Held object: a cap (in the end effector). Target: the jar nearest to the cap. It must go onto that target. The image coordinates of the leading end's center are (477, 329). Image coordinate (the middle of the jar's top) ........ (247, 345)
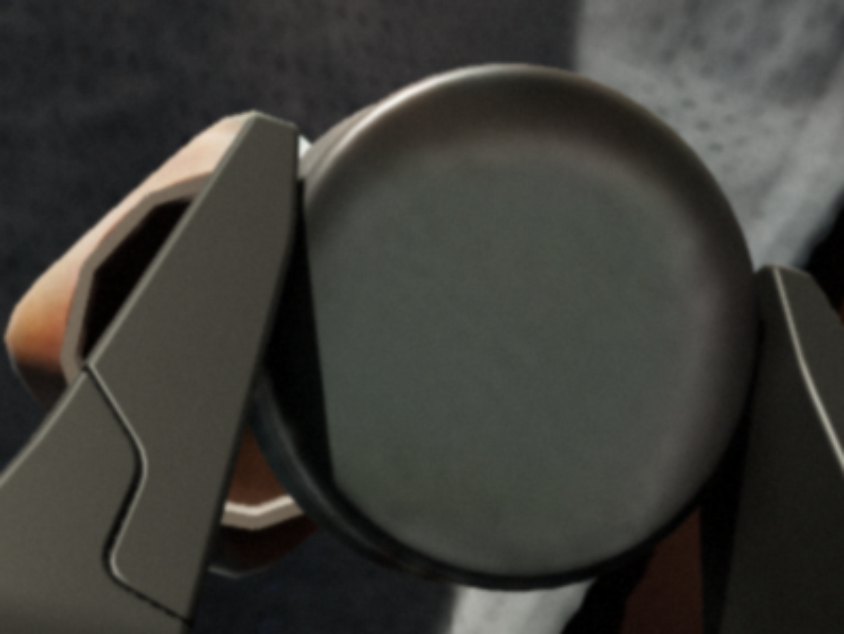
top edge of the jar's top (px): (249, 165)
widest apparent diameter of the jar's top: 365 px
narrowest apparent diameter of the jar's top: 351 px
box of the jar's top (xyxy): [64, 168, 424, 526]
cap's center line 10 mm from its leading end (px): (516, 323)
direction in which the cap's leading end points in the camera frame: [-0.35, 0.15, 0.93]
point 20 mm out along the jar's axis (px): (249, 348)
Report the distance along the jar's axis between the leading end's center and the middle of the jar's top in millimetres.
Unclear when looking along the axis: about 20 to 40 mm. A look from the side would help.
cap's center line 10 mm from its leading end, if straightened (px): (494, 330)
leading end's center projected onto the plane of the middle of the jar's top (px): (437, 328)
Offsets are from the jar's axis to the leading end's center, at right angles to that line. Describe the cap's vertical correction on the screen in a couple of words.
Move it down
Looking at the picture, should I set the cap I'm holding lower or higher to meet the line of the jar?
lower
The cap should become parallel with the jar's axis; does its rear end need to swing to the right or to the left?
left
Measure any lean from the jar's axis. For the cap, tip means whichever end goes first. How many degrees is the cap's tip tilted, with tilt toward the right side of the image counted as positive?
-11°
